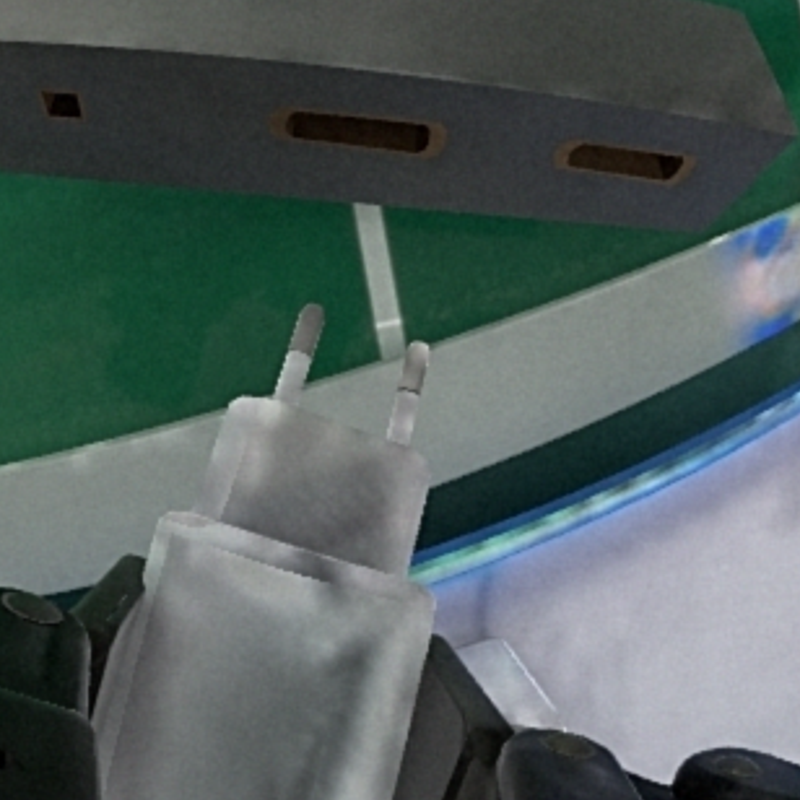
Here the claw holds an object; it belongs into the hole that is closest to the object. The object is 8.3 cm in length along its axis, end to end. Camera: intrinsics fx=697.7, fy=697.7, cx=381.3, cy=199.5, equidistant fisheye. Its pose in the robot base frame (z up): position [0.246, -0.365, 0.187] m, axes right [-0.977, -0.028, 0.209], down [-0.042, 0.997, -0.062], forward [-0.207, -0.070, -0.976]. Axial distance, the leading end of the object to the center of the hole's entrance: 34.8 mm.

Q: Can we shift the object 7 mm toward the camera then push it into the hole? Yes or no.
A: No. Swing the object's tail end 15 deg right and 2 deg away from the camera, pivoting on its leading end. Then make that move, and push it straight in.
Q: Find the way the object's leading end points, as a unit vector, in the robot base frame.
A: [-0.32, -0.83, -0.45]
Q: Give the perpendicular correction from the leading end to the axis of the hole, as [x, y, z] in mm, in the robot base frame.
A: [2.5, -3.1, 5.4]
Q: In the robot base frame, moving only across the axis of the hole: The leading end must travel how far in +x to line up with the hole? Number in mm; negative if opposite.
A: 3
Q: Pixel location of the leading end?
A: (368,324)
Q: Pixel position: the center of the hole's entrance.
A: (359,131)
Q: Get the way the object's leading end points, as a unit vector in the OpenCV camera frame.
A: [0.24, -0.79, 0.56]
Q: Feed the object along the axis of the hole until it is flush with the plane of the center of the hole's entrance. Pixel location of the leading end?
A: (366,152)
